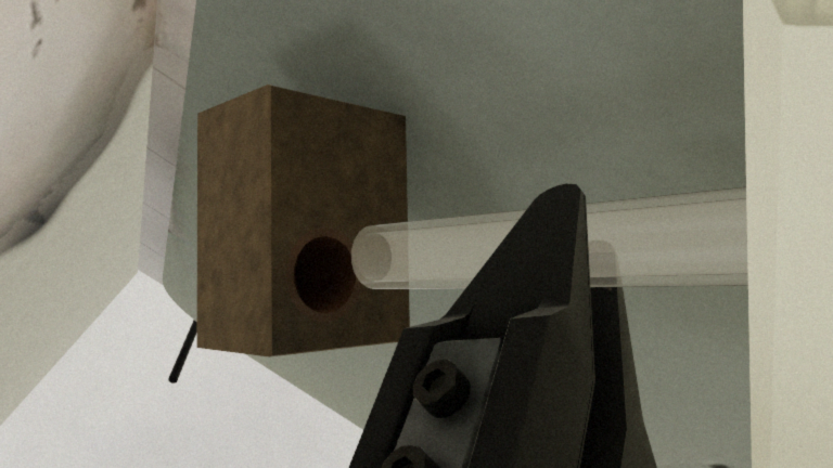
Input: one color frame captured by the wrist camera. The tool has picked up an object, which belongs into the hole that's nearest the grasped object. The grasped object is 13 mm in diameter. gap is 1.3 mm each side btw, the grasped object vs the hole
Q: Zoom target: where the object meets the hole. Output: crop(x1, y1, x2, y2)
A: crop(250, 130, 530, 410)
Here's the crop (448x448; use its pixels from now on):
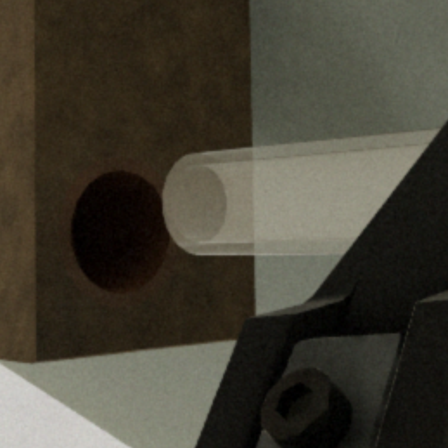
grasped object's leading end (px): [199, 203]
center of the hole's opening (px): [122, 231]
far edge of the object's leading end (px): [234, 202]
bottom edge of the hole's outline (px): [124, 294]
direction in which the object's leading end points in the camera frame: [-0.75, 0.06, 0.66]
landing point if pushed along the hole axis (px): [163, 205]
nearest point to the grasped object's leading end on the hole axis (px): [158, 230]
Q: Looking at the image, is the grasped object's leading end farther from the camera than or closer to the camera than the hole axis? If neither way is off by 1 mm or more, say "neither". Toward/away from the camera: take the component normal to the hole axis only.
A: farther
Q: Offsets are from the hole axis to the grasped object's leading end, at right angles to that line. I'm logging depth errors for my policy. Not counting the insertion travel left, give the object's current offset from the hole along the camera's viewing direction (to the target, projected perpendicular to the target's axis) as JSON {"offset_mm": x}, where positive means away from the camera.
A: {"offset_mm": 6.9}
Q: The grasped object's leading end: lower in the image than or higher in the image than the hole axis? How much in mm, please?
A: higher, 3.1 mm
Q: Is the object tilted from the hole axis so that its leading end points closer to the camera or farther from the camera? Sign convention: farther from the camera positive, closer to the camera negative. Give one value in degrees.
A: -3
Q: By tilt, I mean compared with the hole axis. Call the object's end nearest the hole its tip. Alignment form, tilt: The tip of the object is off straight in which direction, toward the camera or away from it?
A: The tip is off straight by 3° toward the camera.
